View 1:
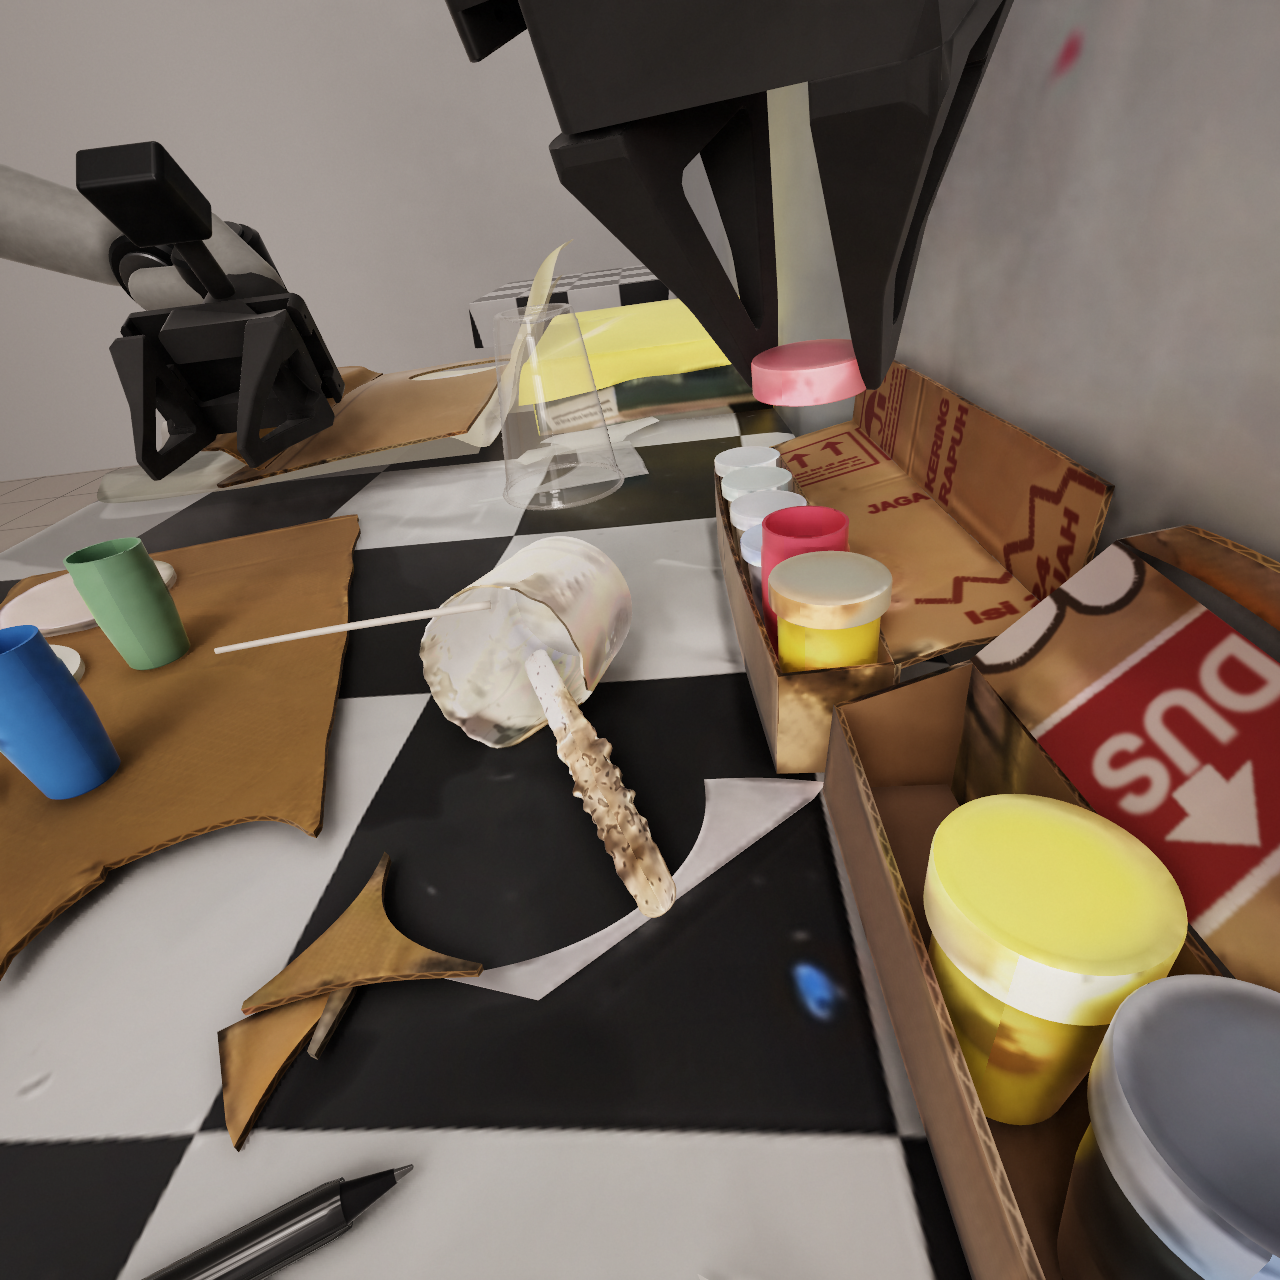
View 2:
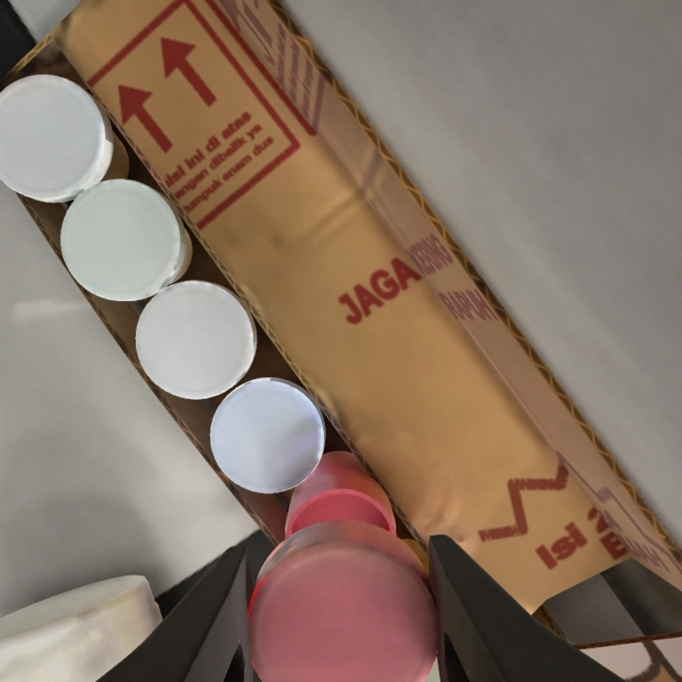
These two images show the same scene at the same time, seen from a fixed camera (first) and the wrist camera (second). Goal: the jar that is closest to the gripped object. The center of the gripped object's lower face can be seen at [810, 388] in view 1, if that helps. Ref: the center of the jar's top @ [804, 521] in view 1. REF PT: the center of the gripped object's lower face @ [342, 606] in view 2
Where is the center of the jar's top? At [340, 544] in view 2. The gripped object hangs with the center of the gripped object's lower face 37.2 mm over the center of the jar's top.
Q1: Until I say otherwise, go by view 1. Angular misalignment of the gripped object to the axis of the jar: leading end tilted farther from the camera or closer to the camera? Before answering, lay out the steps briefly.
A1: Leading end at [810, 388]
10 mm back along its center line: [810, 348]
If it were straight, that would be at [811, 348]
The difference has a component of 0.4 px closer to the camera
At about 0.72 px/mm, that's 0.4 / 0.72 = 0.6 mm
Its rear end leans asin(0.6 / 10) = 3° that way, so its leading end points farther from the camera
Answer: Farther
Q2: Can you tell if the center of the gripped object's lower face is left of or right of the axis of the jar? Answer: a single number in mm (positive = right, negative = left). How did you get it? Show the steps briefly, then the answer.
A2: Leading end at [810, 388], jar at [804, 521]
Gap along the axis ≈ 37.2 mm
Pushed straight on, it lands at [808, 518]
Its miss has a component of 3.2 px right
Scale that way ≈ 3.49 px/mm
Offset = 3.2 / 3.49 = 0.9 mm
Answer: 0.9
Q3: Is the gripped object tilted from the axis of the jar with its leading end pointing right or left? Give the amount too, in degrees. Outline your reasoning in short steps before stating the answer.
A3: Leading end at [810, 388]
10 mm back along its center line: [810, 348]
If it were straight, that would be at [811, 348]
The difference has a component of 1.1 px left
At about 3.99 px/mm, that's 1.1 / 3.99 = 0.3 mm
Its rear end leans asin(0.3 / 10) = 2° that way, so its leading end points right
Answer: Right, 2°
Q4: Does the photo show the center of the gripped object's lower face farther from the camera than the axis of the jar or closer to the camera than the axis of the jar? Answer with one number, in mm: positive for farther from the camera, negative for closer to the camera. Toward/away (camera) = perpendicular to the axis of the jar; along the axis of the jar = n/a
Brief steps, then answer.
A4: View 1: leading end at [810, 388], jar at [804, 521]
View 2: leading end at [342, 606], jar at [340, 544]
Let g be the gap along the axis, d the offset away from view 1's camera, and s the offset to the right in view 1
s ≈ 0.9 mm
In view 1 it looks 35.0 mm out along the axis: 0.92 g + 0.39 d = 35.0
In view 2 it looks 10.0 mm out along the axis: 0.33 g - 0.87 d - 0.36 s = 10.0
Solving: g = 37.1 mm, d = 2.2 mm
Answer: 2.2
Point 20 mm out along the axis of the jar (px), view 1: [805, 454]
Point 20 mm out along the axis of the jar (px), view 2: [341, 579]
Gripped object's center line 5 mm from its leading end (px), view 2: [343, 621]
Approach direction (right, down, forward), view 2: [-0.01, -0.05, 1.00]
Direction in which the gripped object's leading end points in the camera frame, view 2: [-0.01, -0.11, 0.99]
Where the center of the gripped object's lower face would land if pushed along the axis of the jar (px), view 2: [340, 534]
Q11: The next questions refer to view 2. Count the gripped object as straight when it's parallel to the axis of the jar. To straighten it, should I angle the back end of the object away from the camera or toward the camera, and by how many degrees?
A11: Toward the camera, 3 degrees
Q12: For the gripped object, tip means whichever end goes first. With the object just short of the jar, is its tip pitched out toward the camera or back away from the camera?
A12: Out toward the camera
